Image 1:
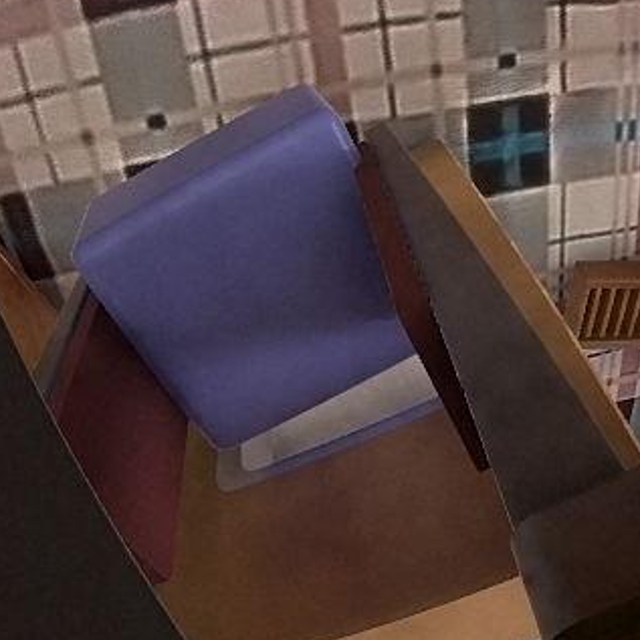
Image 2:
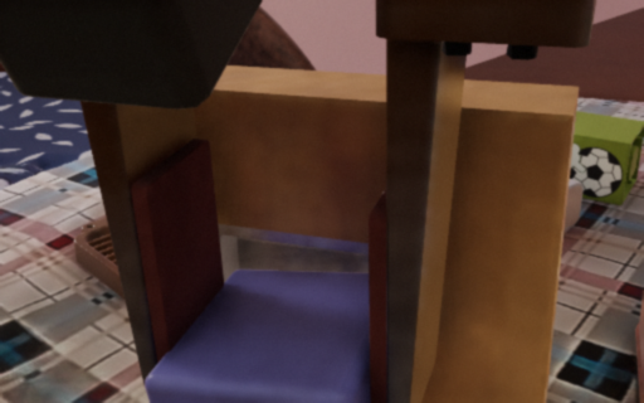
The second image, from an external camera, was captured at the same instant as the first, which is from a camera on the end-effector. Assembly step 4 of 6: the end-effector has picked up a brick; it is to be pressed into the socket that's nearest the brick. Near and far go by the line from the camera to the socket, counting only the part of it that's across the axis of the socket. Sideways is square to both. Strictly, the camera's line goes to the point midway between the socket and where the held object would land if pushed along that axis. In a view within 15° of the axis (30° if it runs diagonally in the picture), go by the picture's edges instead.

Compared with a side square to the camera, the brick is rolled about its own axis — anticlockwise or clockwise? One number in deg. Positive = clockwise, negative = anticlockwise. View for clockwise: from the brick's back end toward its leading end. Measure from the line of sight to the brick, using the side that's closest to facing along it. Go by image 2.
-35

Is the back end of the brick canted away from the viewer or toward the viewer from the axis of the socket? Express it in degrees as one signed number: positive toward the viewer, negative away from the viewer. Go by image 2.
-2

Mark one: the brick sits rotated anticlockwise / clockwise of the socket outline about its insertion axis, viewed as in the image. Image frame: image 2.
anticlockwise

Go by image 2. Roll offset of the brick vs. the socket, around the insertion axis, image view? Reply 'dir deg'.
ccw 7

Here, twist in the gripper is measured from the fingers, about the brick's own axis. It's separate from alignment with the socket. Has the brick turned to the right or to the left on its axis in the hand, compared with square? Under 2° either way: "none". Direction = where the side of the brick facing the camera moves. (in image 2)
left

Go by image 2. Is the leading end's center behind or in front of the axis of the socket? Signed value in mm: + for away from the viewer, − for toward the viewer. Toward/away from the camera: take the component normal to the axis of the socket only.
-3.3

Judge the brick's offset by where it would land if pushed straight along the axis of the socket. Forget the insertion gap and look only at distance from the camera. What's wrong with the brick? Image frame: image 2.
Too close to the camera.
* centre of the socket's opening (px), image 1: (360, 371)
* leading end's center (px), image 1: (321, 368)
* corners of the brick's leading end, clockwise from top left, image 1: (213, 387), (410, 284), (449, 342), (220, 459)
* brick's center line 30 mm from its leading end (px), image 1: (228, 216)
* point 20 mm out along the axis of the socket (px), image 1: (306, 279)
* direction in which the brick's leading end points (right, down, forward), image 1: [0.44, 0.78, 0.45]
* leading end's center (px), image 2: (324, 307)
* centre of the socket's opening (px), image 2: (309, 296)
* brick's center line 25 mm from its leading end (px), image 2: (280, 381)
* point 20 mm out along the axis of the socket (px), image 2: (274, 347)
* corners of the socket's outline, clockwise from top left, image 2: (212, 233), (409, 260), (407, 361), (222, 328)
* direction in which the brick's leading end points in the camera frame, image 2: [0.33, -0.43, 0.84]
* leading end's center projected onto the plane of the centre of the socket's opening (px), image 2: (331, 297)
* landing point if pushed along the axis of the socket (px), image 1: (333, 386)
